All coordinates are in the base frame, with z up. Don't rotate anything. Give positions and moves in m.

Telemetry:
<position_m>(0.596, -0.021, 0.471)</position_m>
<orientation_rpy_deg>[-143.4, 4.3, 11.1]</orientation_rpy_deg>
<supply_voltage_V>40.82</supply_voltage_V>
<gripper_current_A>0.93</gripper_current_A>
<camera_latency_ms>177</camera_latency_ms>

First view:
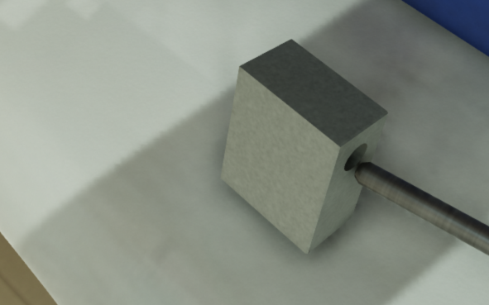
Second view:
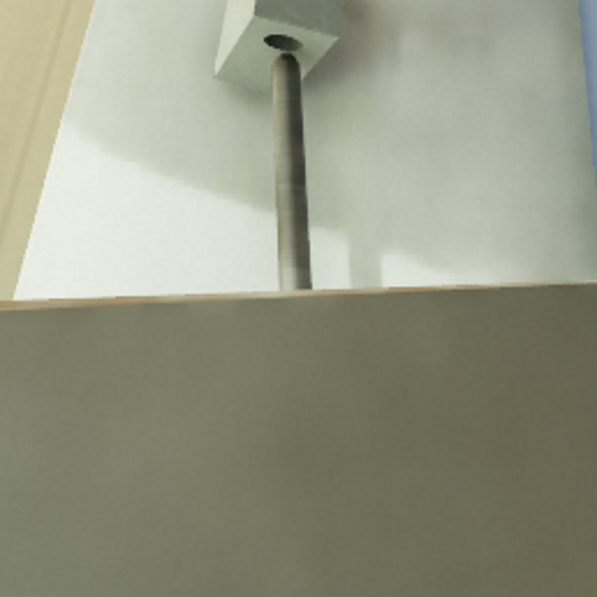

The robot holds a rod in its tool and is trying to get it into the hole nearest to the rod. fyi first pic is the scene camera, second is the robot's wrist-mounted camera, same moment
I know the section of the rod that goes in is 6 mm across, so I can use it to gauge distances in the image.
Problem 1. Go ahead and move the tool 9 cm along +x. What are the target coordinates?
(0.686, -0.021, 0.471)
